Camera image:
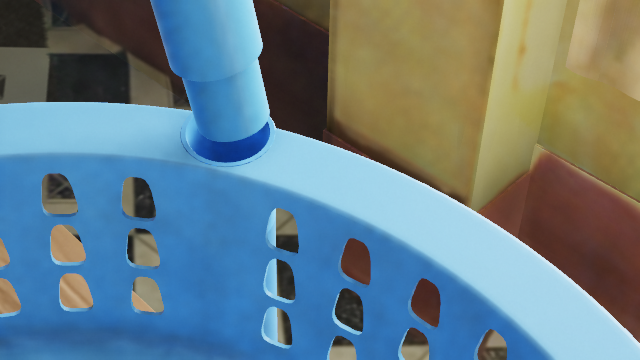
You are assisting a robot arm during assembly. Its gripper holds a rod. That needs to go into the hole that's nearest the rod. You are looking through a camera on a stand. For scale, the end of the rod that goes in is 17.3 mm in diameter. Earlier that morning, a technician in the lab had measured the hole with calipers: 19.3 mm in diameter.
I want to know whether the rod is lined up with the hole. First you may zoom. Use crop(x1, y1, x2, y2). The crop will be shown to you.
crop(130, 0, 360, 230)
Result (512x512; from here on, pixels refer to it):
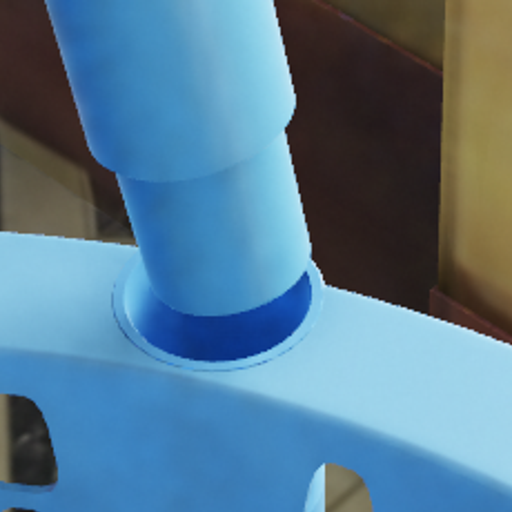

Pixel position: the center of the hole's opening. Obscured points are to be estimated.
[217, 294]

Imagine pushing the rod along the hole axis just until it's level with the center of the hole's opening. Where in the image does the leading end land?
[233, 304]

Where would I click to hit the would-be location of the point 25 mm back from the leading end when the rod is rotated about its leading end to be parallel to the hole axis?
[221, 84]

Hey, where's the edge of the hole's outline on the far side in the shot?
[214, 231]

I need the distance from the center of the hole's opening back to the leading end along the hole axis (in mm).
5 mm

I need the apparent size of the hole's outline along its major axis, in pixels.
183 px

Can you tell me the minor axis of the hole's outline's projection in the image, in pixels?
128 px

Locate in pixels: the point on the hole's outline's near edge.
[221, 360]

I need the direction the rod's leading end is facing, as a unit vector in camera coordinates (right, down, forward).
[0.17, 0.77, 0.61]

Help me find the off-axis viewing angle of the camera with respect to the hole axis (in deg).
45.3°

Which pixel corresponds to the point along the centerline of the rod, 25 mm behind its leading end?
[176, 64]

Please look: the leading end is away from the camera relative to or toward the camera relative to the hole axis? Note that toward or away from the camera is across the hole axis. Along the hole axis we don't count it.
toward

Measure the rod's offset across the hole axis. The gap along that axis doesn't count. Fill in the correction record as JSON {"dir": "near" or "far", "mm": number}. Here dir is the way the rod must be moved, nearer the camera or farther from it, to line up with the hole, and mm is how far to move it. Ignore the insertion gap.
{"dir": "far", "mm": 2}

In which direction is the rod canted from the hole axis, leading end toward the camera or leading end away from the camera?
toward

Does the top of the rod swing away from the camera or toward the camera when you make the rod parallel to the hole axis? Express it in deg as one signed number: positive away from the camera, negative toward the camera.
-9.6
